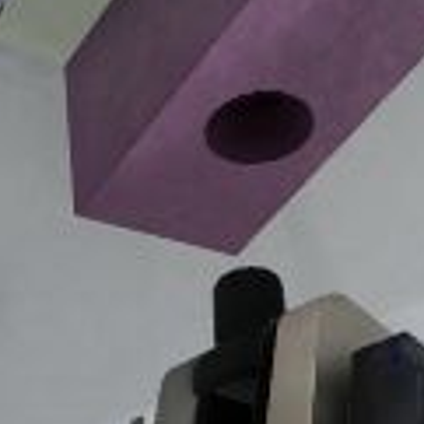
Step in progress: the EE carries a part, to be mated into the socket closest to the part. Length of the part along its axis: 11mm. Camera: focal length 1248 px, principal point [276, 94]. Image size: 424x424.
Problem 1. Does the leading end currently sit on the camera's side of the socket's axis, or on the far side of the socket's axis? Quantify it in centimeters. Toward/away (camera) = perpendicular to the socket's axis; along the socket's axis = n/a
0.4 cm to the camera's side

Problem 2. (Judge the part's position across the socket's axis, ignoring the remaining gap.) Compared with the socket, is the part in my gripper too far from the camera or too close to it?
It's too close to the camera.

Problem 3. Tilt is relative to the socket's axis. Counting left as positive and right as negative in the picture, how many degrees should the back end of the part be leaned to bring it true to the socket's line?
-4°

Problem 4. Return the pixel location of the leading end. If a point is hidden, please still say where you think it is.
[246, 280]

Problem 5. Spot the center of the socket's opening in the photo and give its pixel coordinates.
[259, 129]

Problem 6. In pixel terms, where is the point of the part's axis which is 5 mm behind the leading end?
[251, 332]

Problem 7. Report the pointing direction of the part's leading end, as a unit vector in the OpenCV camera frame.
[-0.10, -0.78, 0.61]

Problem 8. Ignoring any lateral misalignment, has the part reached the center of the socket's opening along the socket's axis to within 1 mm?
no

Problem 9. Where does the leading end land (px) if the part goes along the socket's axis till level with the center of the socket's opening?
[216, 111]

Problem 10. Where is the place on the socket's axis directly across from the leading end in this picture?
[293, 295]

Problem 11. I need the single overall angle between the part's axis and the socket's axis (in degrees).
6
